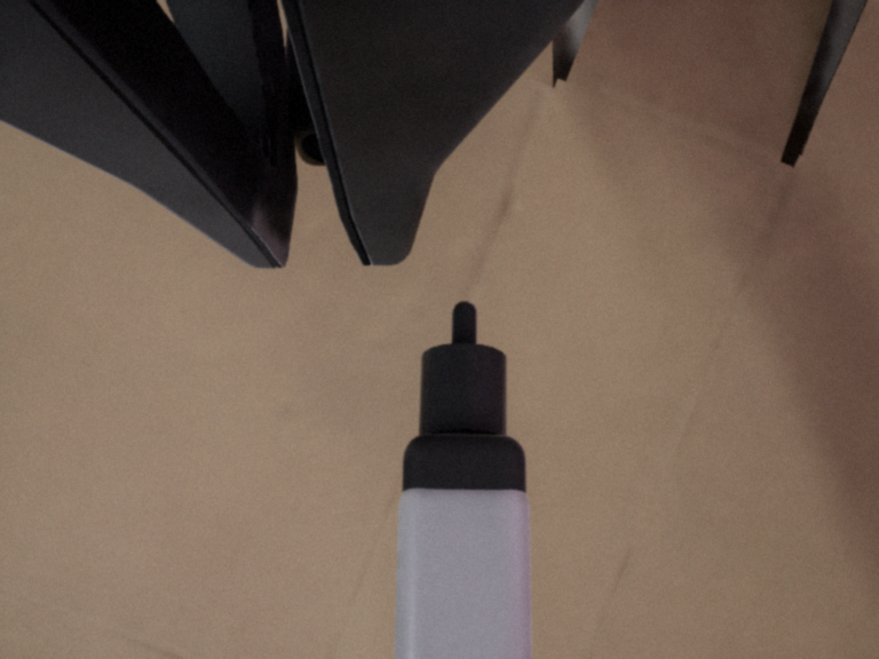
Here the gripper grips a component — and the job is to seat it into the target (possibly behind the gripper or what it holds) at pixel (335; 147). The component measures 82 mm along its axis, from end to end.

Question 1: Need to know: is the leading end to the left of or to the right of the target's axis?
Right

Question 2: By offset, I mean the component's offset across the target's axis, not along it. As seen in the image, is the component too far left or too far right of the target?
Too far right

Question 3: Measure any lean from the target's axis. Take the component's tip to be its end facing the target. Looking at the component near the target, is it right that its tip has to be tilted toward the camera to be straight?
Yes

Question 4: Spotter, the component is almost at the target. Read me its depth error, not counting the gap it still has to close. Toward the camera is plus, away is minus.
+14 mm

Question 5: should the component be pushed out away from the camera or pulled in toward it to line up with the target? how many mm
pushed out away from the camera, 14 mm

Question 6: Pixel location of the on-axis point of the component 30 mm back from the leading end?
(462, 570)

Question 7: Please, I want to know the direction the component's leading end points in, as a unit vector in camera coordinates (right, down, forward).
[0.02, -0.93, 0.37]

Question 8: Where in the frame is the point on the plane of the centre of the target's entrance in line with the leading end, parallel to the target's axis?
(469, 108)
